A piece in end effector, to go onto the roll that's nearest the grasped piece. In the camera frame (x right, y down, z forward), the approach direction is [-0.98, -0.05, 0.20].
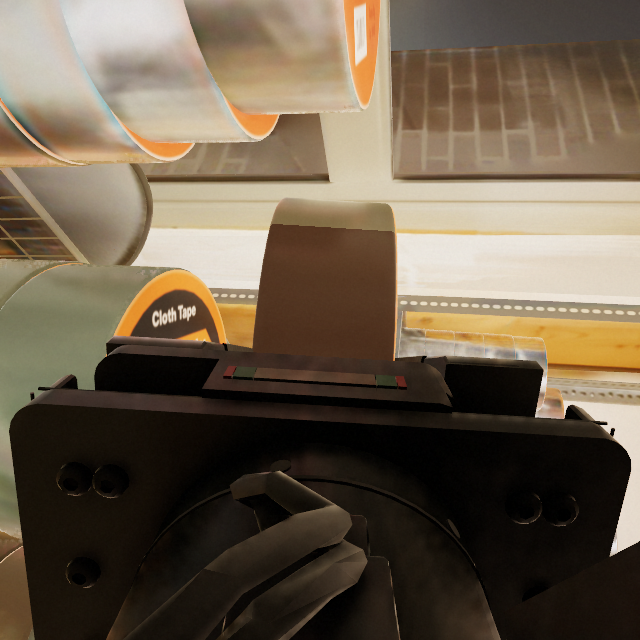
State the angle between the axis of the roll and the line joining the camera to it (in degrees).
64

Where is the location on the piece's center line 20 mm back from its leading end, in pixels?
(320, 355)

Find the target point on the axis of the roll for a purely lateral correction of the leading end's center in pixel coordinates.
(270, 415)

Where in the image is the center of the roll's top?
(177, 406)

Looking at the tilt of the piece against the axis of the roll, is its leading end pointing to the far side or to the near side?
Near side

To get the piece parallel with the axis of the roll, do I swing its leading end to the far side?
Yes

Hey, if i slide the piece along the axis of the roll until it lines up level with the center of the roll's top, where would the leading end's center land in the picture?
(182, 346)

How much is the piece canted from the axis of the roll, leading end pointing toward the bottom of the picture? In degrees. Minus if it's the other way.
0

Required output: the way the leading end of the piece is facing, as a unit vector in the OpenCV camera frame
[-1.00, -0.07, 0.03]

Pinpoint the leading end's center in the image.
(274, 352)

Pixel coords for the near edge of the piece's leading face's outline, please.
(251, 337)

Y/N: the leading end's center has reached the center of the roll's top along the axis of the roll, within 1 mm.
No

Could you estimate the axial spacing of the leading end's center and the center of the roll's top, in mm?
43.5
